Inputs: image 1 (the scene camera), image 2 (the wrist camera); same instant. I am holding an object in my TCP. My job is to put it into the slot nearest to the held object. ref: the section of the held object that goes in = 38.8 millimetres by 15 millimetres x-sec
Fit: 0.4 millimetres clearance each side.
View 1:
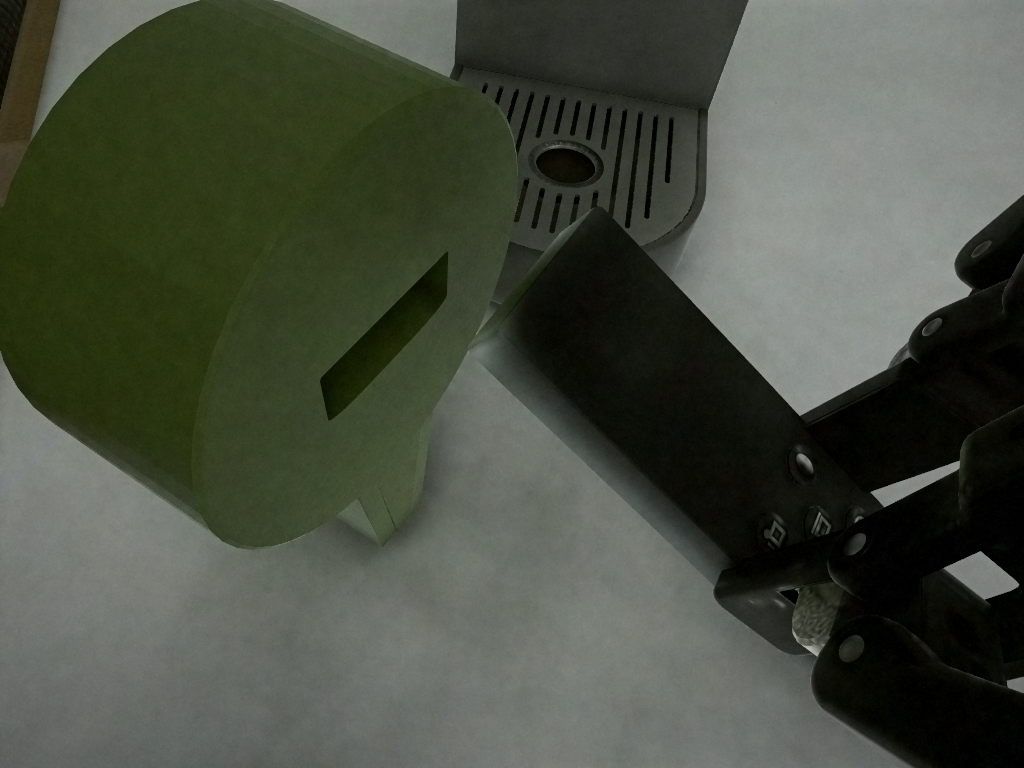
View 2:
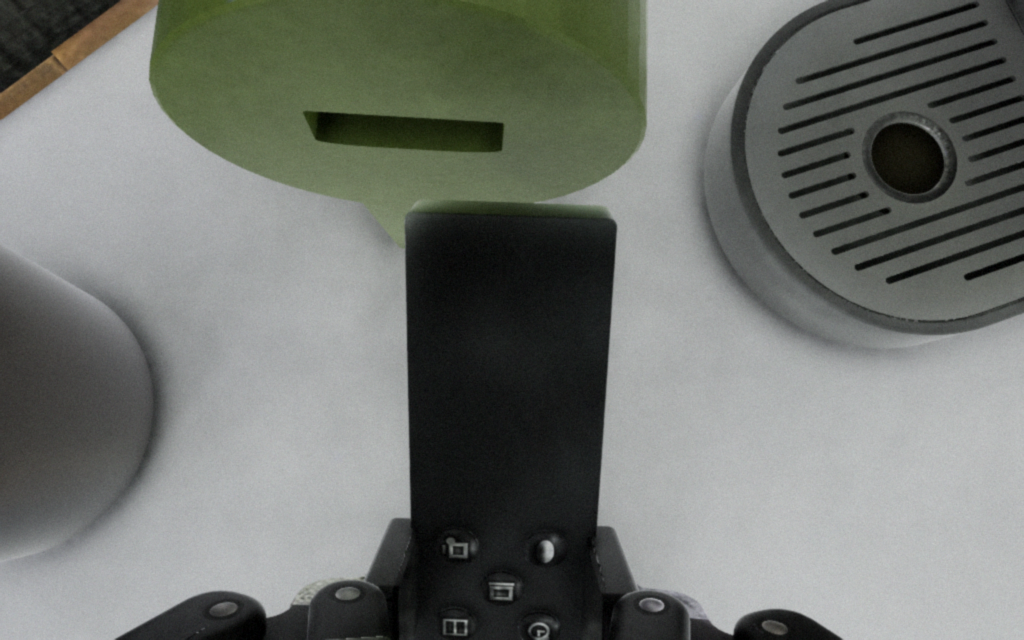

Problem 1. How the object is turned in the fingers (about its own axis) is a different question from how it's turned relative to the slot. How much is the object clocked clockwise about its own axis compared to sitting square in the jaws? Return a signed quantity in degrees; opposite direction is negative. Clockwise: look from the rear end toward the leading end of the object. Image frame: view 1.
-1
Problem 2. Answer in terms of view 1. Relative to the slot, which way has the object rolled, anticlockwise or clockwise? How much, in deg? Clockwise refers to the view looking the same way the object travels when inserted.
3° anticlockwise
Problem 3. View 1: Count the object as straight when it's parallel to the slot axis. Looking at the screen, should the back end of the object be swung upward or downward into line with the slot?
upward
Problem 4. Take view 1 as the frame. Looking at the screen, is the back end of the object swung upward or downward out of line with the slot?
downward
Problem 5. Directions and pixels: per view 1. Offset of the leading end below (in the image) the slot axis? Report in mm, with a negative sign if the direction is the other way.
-24
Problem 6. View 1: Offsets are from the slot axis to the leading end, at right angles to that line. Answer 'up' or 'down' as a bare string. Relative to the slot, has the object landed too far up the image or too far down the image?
up
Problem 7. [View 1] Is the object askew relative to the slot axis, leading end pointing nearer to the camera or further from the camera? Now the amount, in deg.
26° nearer
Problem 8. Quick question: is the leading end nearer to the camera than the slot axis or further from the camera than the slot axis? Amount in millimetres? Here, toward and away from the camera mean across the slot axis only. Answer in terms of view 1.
5 mm further
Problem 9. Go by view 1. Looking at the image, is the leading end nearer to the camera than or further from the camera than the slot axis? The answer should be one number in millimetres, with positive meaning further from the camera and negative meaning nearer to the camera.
5
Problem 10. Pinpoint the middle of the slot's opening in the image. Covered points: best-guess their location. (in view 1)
(390, 335)
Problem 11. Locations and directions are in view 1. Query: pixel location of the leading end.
(531, 274)
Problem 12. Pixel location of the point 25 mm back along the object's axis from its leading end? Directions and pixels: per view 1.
(616, 361)
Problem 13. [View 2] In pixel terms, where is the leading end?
(511, 207)
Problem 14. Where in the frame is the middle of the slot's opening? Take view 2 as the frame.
(406, 133)
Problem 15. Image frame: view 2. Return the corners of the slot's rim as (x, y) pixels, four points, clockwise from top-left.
(301, 110), (504, 122), (501, 154), (317, 143)
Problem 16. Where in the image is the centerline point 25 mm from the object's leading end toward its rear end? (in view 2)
(508, 331)
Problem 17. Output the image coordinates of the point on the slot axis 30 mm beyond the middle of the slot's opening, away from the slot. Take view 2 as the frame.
(396, 275)
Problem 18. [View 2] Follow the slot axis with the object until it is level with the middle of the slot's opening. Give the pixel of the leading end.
(515, 118)
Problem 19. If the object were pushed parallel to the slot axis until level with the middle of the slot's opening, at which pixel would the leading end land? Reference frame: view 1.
(454, 235)
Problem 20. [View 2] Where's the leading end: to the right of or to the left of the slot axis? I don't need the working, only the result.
right
